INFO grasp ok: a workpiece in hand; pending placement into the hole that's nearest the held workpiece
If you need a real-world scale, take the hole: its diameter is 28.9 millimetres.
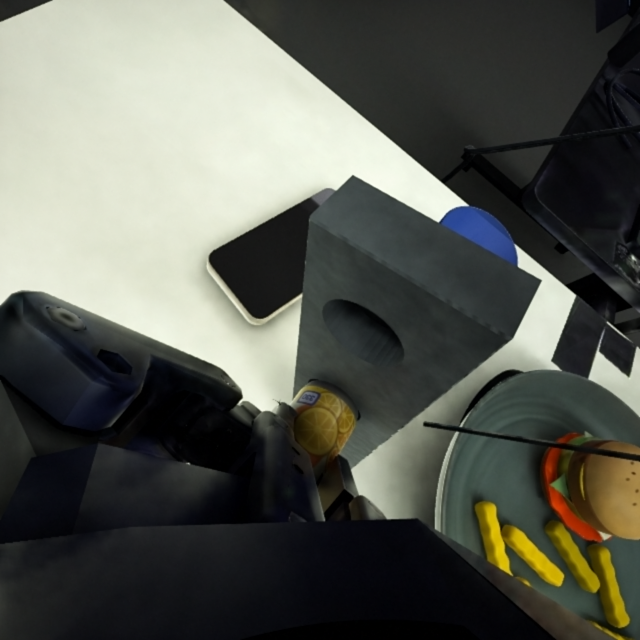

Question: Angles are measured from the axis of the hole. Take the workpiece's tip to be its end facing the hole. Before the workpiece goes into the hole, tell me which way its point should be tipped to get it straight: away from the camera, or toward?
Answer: Toward

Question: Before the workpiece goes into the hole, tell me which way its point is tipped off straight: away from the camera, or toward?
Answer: Away

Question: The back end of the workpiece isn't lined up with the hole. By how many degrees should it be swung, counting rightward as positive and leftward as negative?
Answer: -2°

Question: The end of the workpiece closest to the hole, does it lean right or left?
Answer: It leans left.

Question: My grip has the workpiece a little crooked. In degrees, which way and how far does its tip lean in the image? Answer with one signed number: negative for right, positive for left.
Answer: 2°

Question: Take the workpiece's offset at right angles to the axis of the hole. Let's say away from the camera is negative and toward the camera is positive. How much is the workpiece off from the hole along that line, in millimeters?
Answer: +6.5 mm
